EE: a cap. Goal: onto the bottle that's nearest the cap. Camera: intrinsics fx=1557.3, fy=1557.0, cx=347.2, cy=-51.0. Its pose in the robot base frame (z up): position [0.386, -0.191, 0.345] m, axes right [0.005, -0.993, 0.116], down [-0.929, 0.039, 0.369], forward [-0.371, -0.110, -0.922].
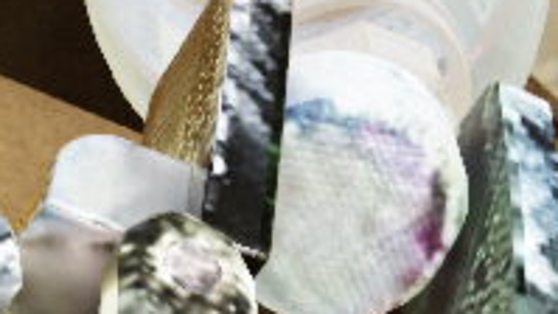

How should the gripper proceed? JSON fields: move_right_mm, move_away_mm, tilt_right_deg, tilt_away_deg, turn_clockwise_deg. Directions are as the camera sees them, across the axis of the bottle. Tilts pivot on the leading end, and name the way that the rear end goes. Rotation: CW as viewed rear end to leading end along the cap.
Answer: {"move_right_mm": 4.3, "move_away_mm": -0.2, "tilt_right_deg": 0, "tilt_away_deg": 1, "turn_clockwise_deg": 0}
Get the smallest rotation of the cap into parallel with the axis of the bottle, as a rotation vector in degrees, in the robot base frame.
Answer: [0, -1, 0]
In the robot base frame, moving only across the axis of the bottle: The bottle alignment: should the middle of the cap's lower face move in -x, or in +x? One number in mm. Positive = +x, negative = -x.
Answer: 1.1
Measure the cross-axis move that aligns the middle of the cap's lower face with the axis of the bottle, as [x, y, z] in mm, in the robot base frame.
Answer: [1.1, -4.1, 0.0]
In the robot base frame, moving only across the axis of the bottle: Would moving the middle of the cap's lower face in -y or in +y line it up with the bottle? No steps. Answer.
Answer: -y
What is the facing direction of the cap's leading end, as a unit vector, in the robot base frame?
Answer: [-0.03, 0.00, -1.00]
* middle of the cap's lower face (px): (329, 165)
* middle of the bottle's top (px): (365, 141)
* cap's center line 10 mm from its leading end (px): (340, 213)
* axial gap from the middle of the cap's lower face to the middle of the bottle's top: 2.8 mm
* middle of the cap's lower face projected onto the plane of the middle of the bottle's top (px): (327, 152)
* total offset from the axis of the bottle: 4.3 mm
